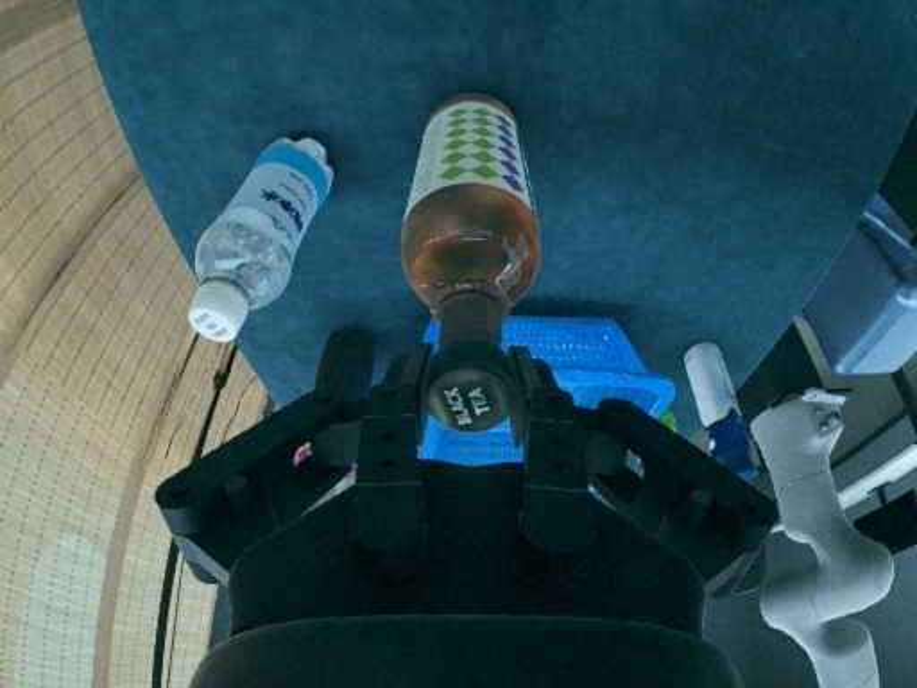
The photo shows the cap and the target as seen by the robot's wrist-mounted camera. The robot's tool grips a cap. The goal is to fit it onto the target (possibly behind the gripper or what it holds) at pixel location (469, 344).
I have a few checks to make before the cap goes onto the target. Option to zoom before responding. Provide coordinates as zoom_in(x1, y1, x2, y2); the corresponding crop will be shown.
zoom_in(360, 290, 540, 470)
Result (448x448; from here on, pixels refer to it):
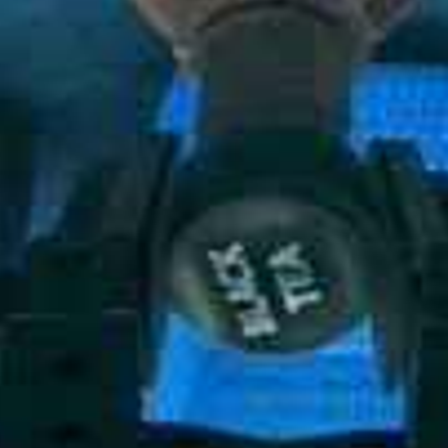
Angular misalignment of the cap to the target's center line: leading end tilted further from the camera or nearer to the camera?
Further
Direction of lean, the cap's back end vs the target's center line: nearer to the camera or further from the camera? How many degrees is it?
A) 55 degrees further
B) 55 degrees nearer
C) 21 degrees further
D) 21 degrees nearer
D
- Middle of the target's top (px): (270, 136)
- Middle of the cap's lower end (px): (273, 209)
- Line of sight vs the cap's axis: 36 degrees
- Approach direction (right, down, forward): [0.03, -0.79, 0.61]
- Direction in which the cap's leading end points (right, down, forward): [0.03, -0.53, 0.85]
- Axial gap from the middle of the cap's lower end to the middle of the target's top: 12.9 mm
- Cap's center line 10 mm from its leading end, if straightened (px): (272, 270)
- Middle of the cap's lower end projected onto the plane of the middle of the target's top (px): (274, 136)
